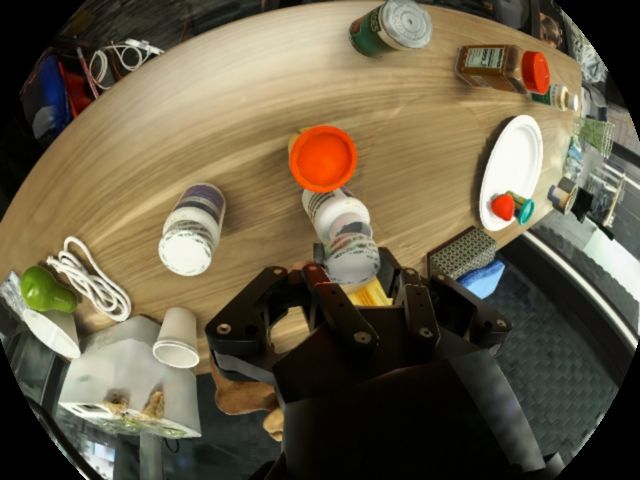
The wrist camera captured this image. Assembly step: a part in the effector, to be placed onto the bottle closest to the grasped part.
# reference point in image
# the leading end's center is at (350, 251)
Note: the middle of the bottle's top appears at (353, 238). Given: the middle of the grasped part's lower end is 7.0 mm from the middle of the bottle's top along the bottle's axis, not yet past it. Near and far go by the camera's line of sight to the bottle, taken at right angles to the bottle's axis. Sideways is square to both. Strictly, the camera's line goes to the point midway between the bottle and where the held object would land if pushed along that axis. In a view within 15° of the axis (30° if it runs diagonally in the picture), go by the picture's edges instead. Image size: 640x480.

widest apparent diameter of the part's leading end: 52 px
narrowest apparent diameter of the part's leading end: 37 px
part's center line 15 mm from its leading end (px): (352, 266)
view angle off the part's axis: 46°
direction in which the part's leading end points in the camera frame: [0.00, -0.67, 0.74]
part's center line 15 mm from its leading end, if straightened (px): (358, 264)
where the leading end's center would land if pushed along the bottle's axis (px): (347, 246)
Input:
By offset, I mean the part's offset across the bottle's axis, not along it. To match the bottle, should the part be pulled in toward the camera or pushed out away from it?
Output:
Pulled in
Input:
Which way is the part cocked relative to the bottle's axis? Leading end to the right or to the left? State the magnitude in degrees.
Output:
right, 17°
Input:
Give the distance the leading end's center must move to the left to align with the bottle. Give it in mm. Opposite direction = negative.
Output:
-7.4
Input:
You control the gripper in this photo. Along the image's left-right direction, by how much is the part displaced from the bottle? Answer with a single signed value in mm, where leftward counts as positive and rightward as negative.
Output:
+7.4 mm
